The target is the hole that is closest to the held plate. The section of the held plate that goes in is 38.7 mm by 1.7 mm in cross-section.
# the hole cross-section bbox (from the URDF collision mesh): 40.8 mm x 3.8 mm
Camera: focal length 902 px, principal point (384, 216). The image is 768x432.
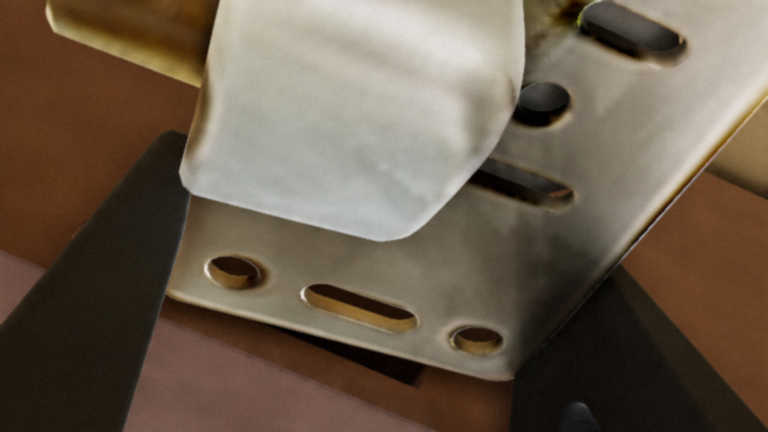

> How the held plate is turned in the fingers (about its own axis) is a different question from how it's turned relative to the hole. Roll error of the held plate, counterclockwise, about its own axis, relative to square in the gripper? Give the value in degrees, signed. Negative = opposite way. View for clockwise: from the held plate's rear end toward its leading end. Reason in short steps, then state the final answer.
Across its leading end, its midline runs from (162, 290) to (490, 380)
Square in the fingers, that would run from (160, 299) to (490, 372)
So it's rolled about 3° clockwise
=> -3
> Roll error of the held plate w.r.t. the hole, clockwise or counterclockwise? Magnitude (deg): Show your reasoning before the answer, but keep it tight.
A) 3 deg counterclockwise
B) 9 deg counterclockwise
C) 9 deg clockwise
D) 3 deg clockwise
Across its leading end, its midline runs from (162, 290) to (490, 380)
Matched to the hole, that would run from (171, 269) to (488, 403)
So it's rolled about 9° counterclockwise
=> B
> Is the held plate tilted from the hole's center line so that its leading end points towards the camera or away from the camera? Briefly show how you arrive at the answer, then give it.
If it were straight, the held plate would be seen about 37° from end-on
It's seen about 35° from end-on
Its rear end leans 37 - 35 = 2° towards the camera, so its leading end points away from the camera
=> away
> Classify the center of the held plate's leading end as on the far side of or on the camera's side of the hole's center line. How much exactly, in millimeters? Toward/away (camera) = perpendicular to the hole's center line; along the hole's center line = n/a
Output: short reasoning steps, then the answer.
Leading end at (332, 337), hole at (253, 304)
Gap along the axis ≈ 3.9 mm
Pushed straight in, it lands at (321, 356)
Its miss has a component of 16.1 px towards the camera
Scale that way ≈ 7.57 px/mm
Offset = 16.1 / 7.57 = 2.1 mm
=> camera's side, 2.1 mm
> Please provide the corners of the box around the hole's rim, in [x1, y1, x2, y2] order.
[68, 217, 427, 390]
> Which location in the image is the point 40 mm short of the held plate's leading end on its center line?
(497, 62)
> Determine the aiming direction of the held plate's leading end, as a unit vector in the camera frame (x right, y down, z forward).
[-0.34, 0.59, 0.73]
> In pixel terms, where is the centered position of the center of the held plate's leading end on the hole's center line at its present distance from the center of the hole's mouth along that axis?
(262, 284)
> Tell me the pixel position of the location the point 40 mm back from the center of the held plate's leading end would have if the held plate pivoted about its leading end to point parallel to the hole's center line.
(499, 49)
